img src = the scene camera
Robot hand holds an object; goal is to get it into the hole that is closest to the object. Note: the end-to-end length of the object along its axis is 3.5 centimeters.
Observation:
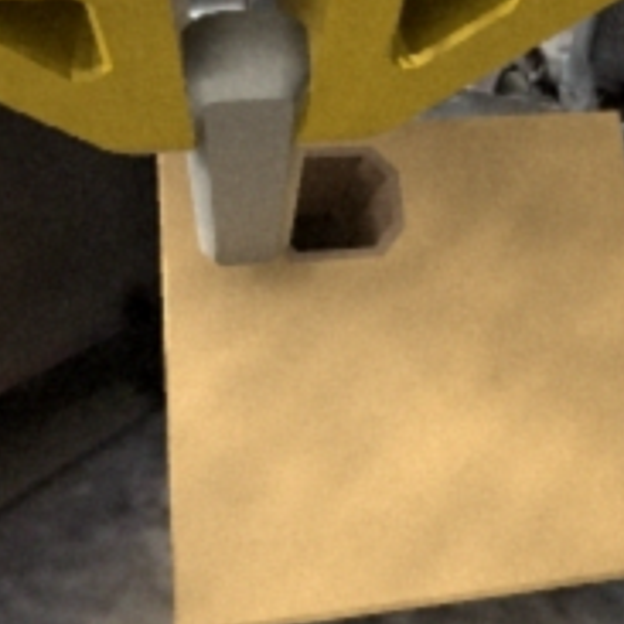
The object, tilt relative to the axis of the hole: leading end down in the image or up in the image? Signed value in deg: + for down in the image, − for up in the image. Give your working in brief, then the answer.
Leading end at [243, 238]
30 mm back along its center line: [245, 84]
If it were straight, that would be at [277, 116]
The difference has a component of 31.1 px up in the image
At about 17.04 px/mm, that's 31.1 / 17.04 = 1.8 mm
Its rear end leans asin(1.8 / 30) = 3° that way, so its leading end points down in the image
So: 3
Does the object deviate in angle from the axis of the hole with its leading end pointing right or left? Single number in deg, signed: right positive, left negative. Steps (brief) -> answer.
Leading end at [243, 238]
30 mm back along its center line: [245, 84]
If it were straight, that would be at [277, 116]
The difference has a component of 32.6 px left
At about 18.28 px/mm, that's 32.6 / 18.28 = 1.8 mm
Its rear end leans asin(1.8 / 30) = 3° that way, so its leading end points right
So: 3
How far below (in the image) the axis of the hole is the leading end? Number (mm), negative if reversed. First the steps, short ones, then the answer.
Leading end at [243, 238], hole at [332, 202]
Gap along the axis ≈ 0.5 mm
Pushed straight in, it lands at [243, 239]
Its miss has a component of 40.3 px down in the image
Scale that way ≈ 11.43 px/mm
Offset = 40.3 / 11.43 = 3.5 mm
So: 3.5
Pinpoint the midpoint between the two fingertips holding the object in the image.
[240, 98]
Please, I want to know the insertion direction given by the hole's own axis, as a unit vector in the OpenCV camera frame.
[-0.16, 0.35, 0.92]
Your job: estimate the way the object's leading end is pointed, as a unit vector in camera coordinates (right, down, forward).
[-0.10, 0.41, 0.91]
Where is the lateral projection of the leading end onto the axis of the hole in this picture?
[333, 201]
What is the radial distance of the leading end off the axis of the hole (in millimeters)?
8.3
